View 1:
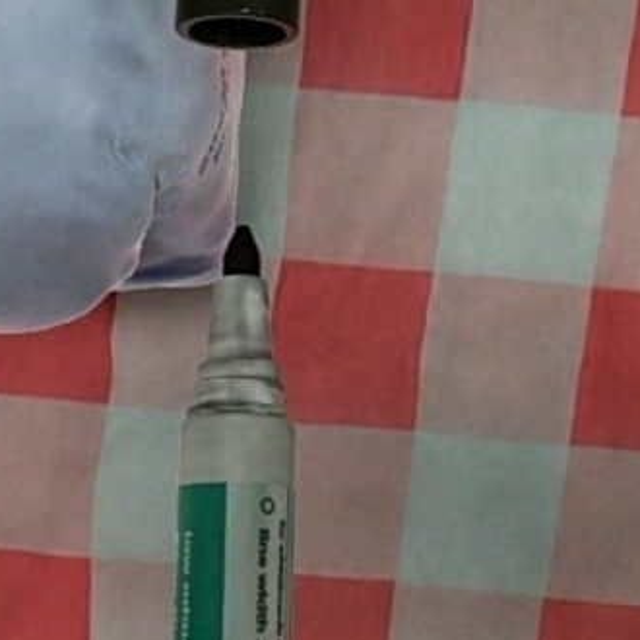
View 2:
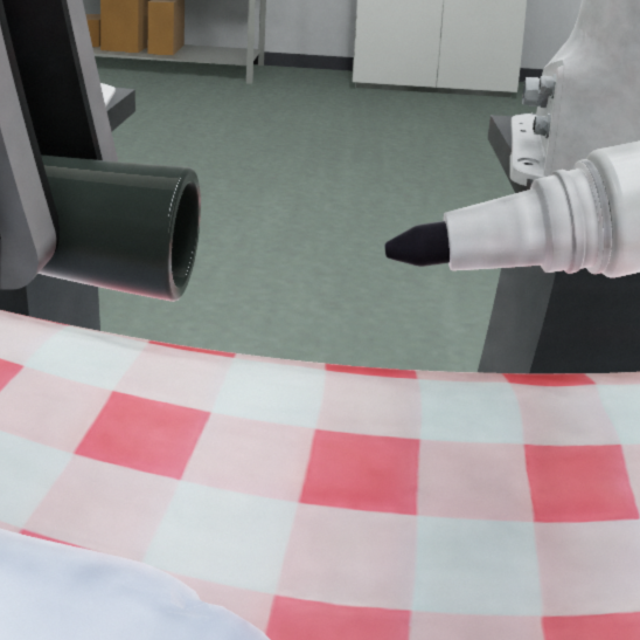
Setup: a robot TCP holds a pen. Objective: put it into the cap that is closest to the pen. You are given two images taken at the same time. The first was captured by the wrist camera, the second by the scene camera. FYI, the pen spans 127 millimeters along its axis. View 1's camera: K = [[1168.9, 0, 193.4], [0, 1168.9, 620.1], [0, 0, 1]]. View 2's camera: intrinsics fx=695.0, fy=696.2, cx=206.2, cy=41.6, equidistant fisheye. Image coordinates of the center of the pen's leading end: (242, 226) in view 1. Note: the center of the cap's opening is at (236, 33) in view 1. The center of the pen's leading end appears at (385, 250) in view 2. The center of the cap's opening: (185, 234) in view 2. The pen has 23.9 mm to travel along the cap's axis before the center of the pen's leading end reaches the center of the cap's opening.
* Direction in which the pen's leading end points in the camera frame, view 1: [0.03, -1.00, 0.02]

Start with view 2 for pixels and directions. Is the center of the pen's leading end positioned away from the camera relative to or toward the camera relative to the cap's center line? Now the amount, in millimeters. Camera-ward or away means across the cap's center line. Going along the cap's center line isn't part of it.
Away, 2 mm
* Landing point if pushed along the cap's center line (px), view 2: (189, 230)

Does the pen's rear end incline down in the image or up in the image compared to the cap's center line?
Up
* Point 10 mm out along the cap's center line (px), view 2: (268, 244)
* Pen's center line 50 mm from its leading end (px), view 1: (233, 598)

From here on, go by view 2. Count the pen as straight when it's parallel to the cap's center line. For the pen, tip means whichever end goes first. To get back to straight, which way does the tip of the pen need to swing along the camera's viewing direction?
Toward the camera

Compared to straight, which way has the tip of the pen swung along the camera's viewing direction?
Away from the camera
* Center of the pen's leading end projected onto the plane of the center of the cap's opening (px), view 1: (252, 34)
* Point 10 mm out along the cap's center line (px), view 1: (233, 115)

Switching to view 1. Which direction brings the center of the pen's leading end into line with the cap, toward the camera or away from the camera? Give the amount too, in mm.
0 mm

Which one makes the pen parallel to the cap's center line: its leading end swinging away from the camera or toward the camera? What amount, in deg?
Toward, 13°
